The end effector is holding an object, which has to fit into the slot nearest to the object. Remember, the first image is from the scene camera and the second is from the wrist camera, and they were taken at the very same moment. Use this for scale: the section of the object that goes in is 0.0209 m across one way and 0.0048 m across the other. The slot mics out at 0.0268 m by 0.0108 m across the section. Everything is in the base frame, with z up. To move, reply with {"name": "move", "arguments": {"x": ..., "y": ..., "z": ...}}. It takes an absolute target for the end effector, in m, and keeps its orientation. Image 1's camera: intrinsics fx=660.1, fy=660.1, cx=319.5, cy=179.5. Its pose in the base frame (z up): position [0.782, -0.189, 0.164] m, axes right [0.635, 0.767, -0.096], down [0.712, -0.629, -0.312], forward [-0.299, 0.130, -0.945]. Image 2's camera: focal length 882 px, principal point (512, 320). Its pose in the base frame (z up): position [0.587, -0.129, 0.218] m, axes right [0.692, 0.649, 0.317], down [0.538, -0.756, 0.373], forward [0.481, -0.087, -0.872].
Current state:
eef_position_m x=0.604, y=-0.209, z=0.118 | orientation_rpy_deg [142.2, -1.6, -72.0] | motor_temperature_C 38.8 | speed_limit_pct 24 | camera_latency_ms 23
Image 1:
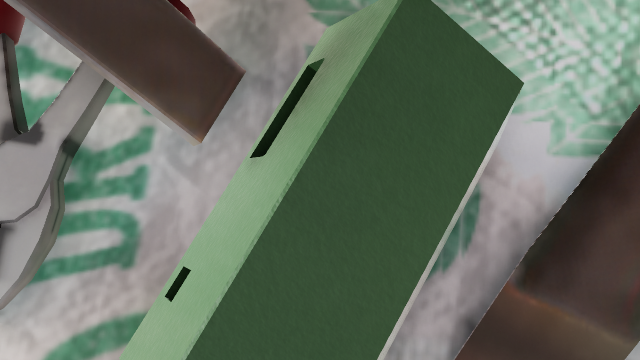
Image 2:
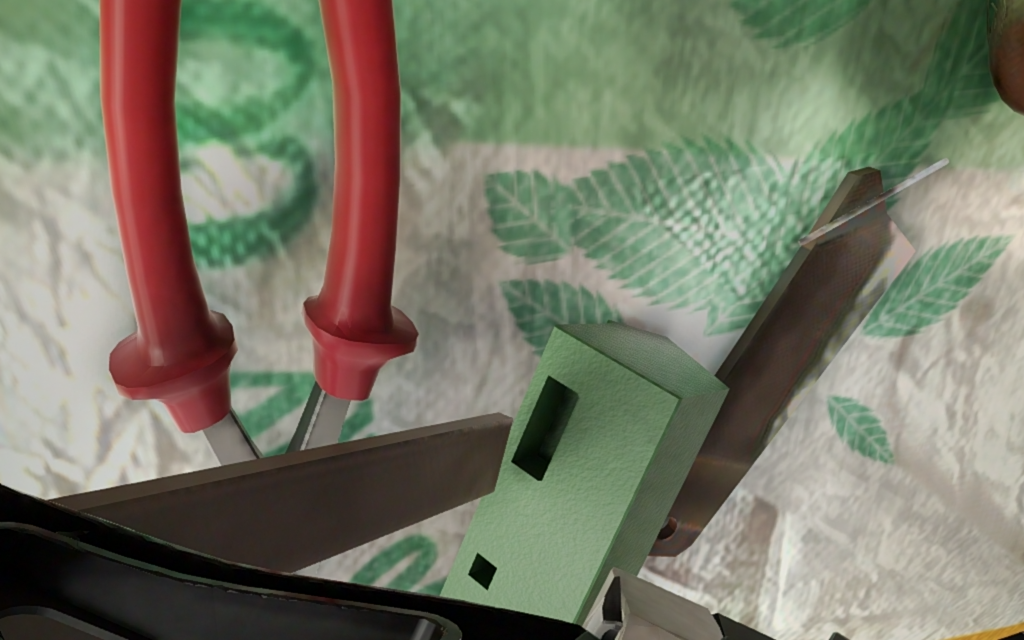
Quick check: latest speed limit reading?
24%

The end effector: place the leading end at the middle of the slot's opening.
{"name": "move", "arguments": {"x": 0.613, "y": -0.197, "z": 0.115}}
